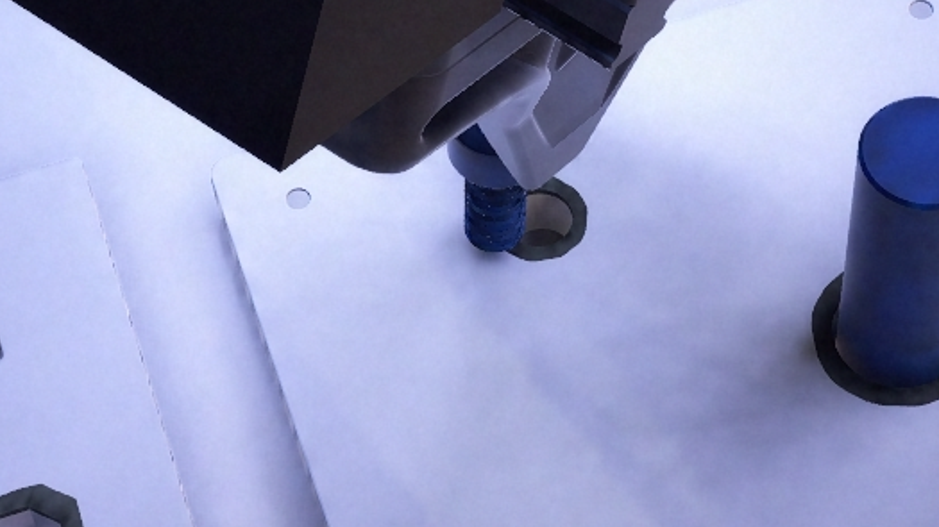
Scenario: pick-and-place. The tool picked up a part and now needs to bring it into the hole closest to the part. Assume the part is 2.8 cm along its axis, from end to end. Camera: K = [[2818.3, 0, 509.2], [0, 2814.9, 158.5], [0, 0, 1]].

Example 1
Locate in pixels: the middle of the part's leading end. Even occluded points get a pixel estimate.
(494, 228)

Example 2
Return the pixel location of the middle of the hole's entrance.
(539, 217)

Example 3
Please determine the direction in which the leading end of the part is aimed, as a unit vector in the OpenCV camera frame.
[-0.02, 0.53, 0.85]

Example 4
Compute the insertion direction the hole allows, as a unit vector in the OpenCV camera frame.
[0.04, 0.55, 0.84]

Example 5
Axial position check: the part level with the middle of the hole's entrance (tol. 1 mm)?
Yes

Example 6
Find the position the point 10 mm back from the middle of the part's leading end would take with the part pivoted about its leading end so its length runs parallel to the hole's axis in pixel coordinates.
(491, 187)

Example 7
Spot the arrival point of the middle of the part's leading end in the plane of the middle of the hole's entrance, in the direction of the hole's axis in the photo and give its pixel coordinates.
(494, 231)

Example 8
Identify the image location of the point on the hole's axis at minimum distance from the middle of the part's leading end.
(538, 214)

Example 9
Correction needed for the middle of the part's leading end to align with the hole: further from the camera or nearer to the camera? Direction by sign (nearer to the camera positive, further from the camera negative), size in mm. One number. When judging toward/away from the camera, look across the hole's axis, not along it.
-1.7

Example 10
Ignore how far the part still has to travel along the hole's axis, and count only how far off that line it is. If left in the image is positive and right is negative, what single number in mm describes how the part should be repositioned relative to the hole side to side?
-6.0 mm

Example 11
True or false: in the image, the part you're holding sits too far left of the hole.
True

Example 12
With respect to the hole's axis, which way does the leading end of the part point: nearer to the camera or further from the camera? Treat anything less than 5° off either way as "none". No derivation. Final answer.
none

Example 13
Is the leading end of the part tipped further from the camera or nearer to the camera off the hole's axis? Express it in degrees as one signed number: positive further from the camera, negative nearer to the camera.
1

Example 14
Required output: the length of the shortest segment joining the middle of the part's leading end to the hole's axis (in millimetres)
6.2
